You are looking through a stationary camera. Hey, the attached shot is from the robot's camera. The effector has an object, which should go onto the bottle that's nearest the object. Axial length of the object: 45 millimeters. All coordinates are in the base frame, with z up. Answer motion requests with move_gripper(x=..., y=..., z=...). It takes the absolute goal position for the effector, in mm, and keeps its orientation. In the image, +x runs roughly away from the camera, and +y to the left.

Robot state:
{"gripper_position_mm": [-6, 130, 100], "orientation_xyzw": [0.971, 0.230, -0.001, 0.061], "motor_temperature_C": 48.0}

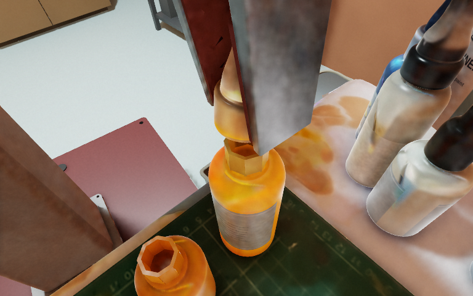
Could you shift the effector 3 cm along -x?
move_gripper(x=-36, y=130, z=100)
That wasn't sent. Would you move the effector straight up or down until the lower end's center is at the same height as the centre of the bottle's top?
move_gripper(x=-6, y=130, z=93)
